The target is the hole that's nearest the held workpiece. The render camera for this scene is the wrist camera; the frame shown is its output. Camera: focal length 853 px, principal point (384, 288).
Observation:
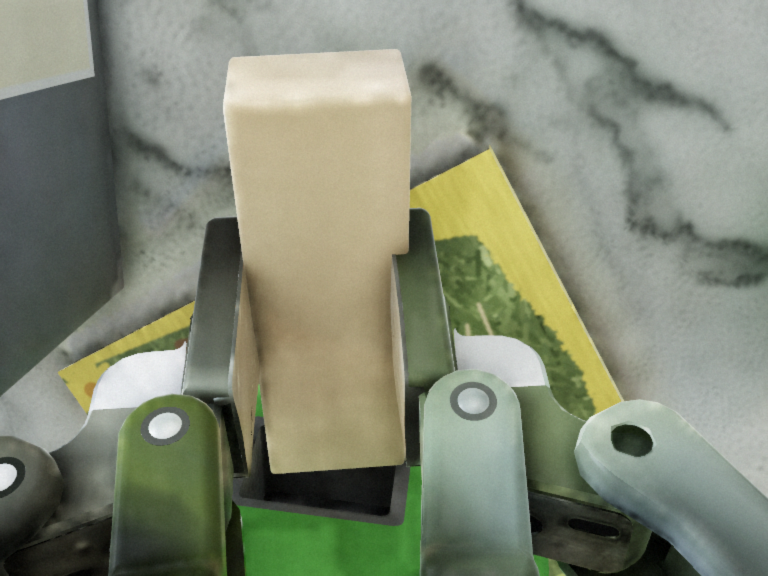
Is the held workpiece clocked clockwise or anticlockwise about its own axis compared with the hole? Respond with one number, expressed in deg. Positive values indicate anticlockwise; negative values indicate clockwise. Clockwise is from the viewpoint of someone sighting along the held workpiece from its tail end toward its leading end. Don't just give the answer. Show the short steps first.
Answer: Across its leading end, its midline runs from (271, 444) to (401, 435)
Matched to the hole, that would run from (273, 434) to (401, 445)
So it's rolled about 12° anticlockwise
=> 12
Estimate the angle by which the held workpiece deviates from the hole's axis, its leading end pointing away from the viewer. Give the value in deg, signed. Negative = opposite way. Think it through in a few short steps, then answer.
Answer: If it were straight, the held workpiece would be seen about 42° from end-on
It's seen about 41° from end-on
Its tail end leans 42 - 41 = 1° toward the viewer, so its leading end points away from the viewer
=> 1
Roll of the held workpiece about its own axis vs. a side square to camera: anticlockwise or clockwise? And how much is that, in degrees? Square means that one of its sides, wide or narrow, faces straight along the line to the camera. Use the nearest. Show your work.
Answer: Across its leading end, its midline runs from (271, 444) to (401, 435)
Square to the camera, that would run from (271, 447) to (401, 433)
So it's rolled about 2° clockwise
=> clockwise, 2 deg
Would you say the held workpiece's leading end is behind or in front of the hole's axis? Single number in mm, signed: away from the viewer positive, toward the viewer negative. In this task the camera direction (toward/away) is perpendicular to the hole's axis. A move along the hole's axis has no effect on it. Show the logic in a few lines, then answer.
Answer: Leading end at (336, 440), hole at (321, 467)
Gap along the axis ≈ 10.0 mm
Pushed straight in, it lands at (336, 474)
Its miss has a component of 6.9 px toward the viewer
Scale that way ≈ 3.91 px/mm
Offset = 6.9 / 3.91 = 1.8 mm
=> -1.8
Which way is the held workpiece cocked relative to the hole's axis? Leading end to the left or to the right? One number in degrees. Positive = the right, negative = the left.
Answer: 4
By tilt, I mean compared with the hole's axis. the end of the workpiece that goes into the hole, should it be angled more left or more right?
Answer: left
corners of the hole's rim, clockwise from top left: (261, 423), (400, 440), (388, 516), (236, 496)
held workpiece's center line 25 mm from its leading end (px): (327, 344)
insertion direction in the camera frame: [-0.04, 0.79, 0.61]
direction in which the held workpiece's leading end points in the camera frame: [0.03, 0.78, 0.63]
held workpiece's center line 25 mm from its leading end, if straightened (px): (336, 342)
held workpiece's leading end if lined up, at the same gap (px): (321, 433)
